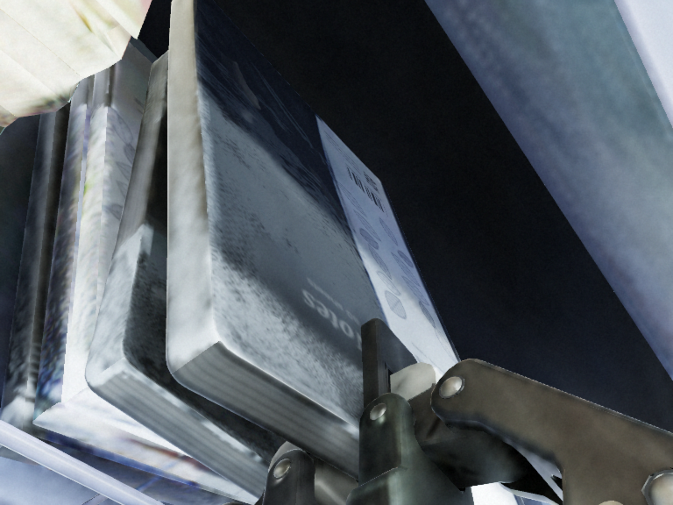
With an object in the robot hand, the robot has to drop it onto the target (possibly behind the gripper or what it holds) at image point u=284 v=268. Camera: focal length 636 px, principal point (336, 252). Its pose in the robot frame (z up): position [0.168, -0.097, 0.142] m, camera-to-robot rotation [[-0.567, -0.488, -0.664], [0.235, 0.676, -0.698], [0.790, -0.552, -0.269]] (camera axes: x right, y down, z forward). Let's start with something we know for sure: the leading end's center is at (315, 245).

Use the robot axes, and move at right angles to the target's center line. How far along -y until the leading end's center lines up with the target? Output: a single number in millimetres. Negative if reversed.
17.2
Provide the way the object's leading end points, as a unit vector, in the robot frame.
[-0.01, 0.00, -1.00]
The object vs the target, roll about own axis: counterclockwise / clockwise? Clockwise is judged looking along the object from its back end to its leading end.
counterclockwise
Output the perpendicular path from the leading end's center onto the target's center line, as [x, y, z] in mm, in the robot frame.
[-16.4, -17.2, 0.0]
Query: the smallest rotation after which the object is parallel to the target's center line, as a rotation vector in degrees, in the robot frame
[0, -1, 0]
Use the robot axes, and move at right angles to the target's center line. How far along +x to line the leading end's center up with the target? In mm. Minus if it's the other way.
-16.4
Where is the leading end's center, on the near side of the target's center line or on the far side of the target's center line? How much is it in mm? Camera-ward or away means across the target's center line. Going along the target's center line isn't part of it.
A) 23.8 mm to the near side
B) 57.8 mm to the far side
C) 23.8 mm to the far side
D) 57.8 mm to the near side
A
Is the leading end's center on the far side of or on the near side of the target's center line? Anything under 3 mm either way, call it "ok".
near side
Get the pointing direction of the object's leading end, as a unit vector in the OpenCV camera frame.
[-0.78, 0.56, 0.27]
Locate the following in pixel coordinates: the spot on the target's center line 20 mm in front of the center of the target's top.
(322, 242)
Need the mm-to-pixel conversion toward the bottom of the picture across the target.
2.4
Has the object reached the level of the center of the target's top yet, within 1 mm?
no
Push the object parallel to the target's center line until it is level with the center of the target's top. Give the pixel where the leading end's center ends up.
(266, 280)
